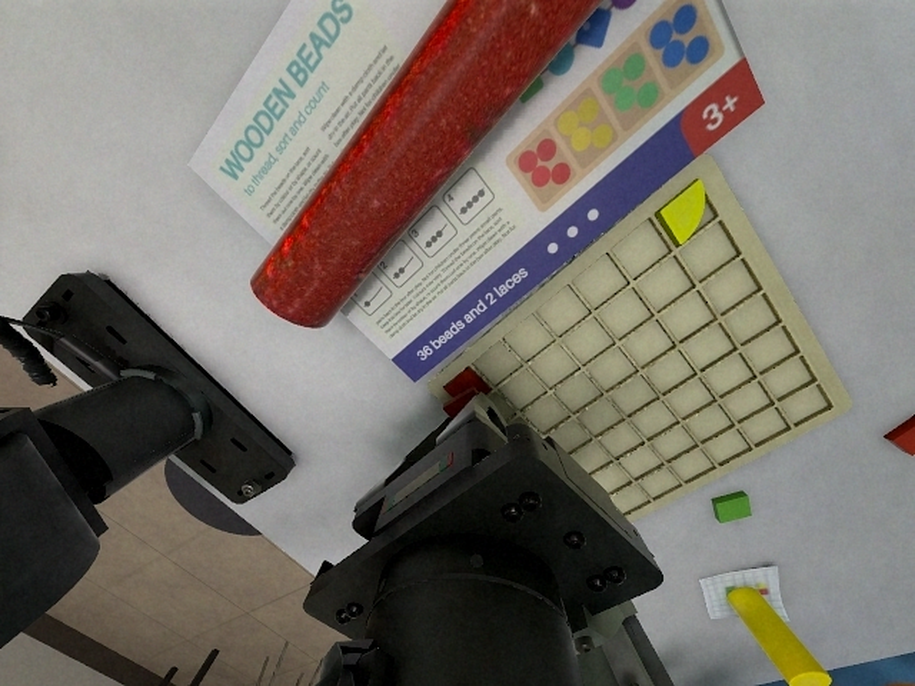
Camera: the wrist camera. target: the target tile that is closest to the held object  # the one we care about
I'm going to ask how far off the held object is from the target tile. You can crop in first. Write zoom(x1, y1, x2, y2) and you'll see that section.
zoom(400, 320, 550, 470)
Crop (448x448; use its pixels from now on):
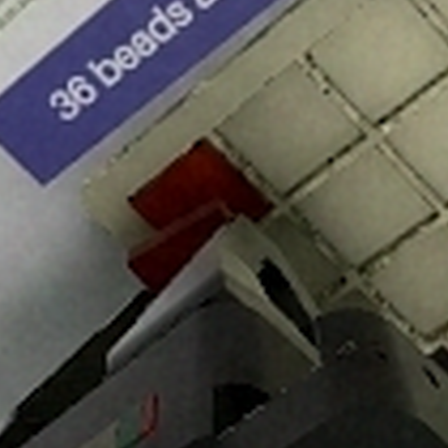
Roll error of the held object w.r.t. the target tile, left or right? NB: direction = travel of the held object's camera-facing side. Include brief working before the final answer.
Across its leading end, its midline runs from (159, 288) to (250, 236)
Matched to the target tile, that would run from (164, 293) to (245, 230)
So it's rolled about 9° right
Final answer: Right
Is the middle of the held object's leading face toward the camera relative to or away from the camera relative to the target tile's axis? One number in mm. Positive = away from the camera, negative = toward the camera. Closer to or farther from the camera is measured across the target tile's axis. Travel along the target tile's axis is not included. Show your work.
Leading end at (204, 262), target tile at (200, 208)
Gap along the axis ≈ 17.5 mm
Pushed straight on, it lands at (204, 222)
Its miss has a component of 14.4 px away from the camera
Scale that way ≈ 3.57 px/mm
Offset = 14.4 / 3.57 = 4.0 mm
Final answer: 4.0
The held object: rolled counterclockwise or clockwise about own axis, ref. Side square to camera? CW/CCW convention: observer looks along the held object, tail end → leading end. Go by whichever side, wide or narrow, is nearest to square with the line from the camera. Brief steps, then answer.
Across its leading end, its midline runs from (159, 288) to (250, 236)
Square to the camera, that would run from (149, 261) to (259, 263)
So it's rolled about 35° counterclockwise
Final answer: Counterclockwise
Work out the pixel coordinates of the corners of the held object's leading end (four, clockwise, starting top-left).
(127, 250), (218, 195), (281, 275), (190, 325)
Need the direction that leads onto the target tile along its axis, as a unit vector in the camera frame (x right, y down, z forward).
[0.04, -0.33, 0.94]
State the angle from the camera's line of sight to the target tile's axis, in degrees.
29
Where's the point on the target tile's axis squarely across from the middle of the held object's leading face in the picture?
(200, 247)
